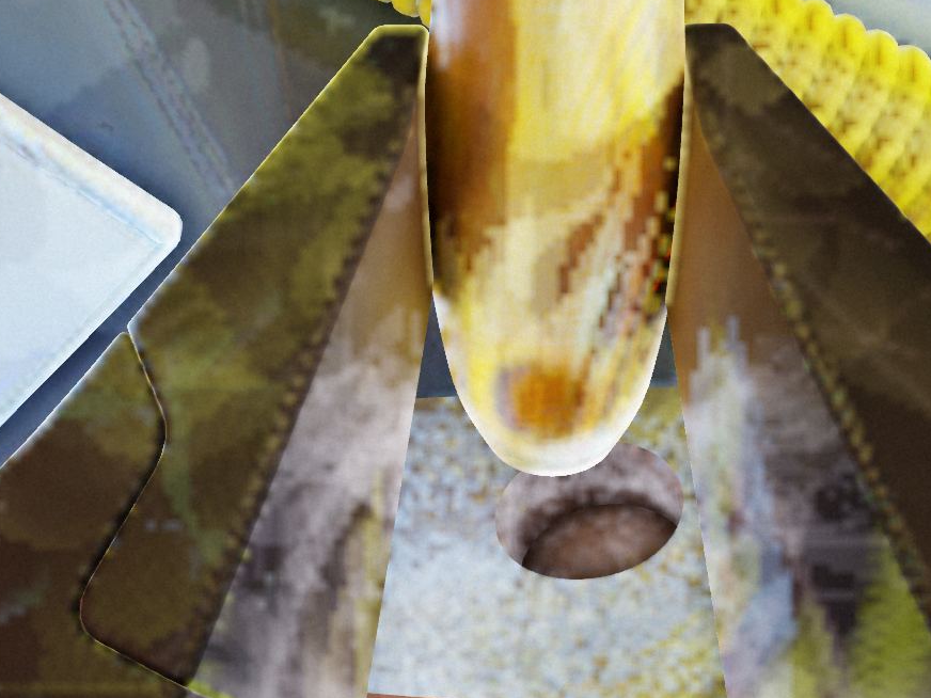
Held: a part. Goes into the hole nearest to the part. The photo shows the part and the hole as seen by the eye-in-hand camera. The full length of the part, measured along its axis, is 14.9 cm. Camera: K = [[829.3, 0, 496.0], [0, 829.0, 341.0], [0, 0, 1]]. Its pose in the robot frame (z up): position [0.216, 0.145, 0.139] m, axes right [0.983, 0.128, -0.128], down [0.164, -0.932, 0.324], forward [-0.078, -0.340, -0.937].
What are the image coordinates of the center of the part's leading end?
x=554, y=441
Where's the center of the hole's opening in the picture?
x=587, y=505
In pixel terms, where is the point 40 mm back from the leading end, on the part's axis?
x=552, y=60
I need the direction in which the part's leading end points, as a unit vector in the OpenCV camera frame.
[0.05, 0.78, 0.62]
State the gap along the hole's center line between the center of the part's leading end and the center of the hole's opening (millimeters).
16.1 mm
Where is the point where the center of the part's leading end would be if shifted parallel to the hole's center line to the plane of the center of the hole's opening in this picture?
x=583, y=539
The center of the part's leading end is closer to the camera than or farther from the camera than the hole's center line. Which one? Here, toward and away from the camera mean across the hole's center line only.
Closer
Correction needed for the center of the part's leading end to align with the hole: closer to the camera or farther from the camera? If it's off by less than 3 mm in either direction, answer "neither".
Farther
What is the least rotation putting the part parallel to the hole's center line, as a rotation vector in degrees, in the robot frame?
[1, -4, 11]
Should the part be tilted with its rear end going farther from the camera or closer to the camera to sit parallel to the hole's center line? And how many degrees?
Farther, 3°
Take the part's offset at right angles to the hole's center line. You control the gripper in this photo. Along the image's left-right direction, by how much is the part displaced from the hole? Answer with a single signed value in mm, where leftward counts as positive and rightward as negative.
+1.6 mm
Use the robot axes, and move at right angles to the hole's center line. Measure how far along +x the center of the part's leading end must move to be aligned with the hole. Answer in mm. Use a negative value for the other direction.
0.0
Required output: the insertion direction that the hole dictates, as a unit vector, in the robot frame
[0.32, -0.89, -0.33]
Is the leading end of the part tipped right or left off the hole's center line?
Left
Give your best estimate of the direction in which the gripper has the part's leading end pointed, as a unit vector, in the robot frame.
[0.13, -0.94, -0.33]
